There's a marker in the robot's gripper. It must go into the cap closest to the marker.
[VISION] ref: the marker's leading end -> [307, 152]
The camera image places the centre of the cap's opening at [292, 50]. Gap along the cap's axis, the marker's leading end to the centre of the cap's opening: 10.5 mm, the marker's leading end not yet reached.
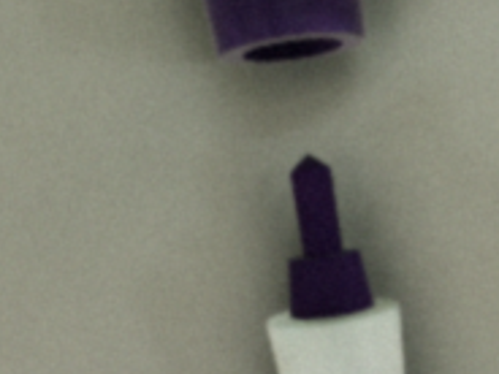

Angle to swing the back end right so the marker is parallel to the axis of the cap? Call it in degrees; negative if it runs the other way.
1

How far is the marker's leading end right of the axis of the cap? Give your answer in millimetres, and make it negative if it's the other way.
0

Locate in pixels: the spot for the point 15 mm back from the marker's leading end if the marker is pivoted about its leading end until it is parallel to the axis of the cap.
[329, 278]

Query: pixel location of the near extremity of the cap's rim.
[291, 40]

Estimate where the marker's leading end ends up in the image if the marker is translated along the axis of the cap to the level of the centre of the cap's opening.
[290, 54]

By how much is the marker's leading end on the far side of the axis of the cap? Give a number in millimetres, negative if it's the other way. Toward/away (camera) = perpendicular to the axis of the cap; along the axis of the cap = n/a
2

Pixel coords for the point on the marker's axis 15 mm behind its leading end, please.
[327, 278]

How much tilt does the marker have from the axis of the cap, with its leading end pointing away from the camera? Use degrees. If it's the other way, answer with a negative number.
1

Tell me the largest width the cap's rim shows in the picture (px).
102 px

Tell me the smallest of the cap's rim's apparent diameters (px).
19 px
